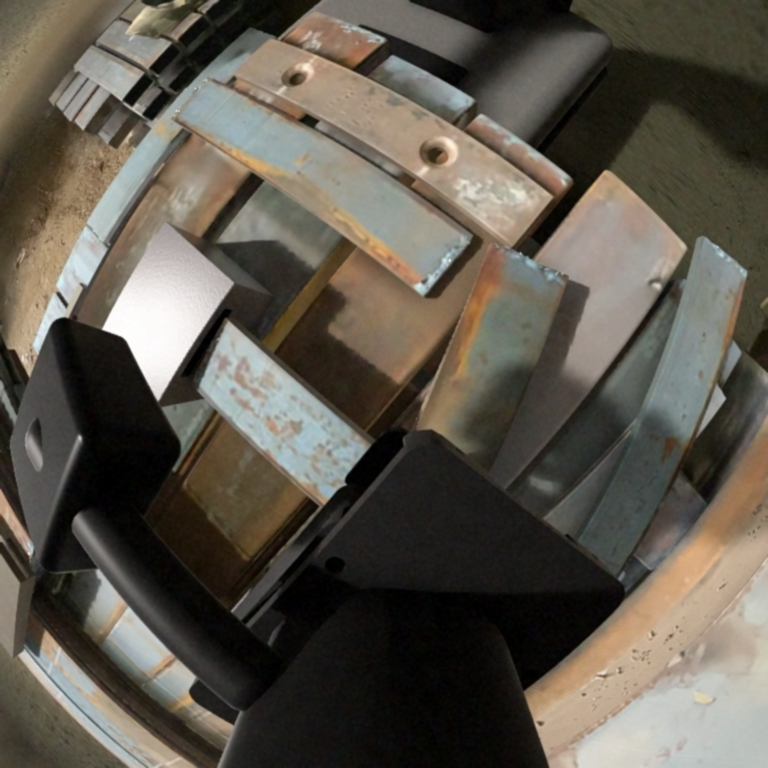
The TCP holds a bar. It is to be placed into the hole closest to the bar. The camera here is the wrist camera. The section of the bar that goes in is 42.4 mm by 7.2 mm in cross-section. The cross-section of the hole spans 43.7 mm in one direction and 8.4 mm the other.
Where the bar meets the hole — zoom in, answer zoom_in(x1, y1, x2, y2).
zoom_in(130, 250, 390, 510)
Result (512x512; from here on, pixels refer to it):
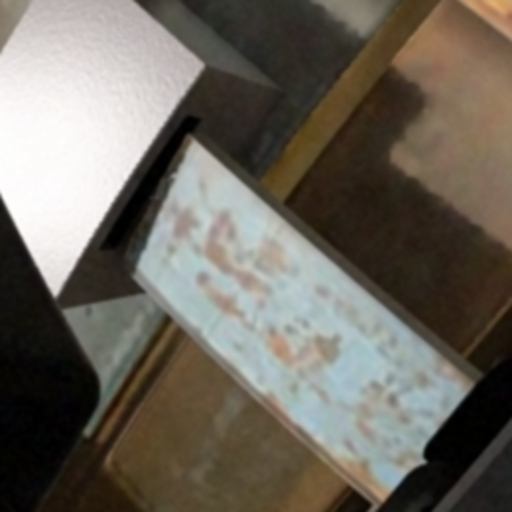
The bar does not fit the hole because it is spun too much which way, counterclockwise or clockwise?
counterclockwise
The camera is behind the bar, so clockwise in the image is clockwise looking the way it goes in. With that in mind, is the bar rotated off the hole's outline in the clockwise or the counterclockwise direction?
It's rotated off in the counterclockwise direction.
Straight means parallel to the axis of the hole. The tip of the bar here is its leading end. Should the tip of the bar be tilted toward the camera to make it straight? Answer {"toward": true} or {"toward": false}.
{"toward": true}
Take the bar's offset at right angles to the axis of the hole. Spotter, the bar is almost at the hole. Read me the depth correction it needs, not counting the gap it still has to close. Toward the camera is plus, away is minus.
+4.0 mm
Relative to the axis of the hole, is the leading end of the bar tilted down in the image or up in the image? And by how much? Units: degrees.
0°
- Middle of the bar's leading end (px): (156, 198)
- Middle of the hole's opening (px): (147, 185)
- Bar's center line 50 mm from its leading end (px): (289, 323)
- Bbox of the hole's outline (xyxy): [98, 116, 201, 251]
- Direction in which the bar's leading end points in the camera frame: [-0.77, -0.63, 0.12]
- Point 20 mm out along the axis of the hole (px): (198, 234)
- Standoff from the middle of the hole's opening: 2.7 mm
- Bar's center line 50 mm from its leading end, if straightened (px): (291, 326)
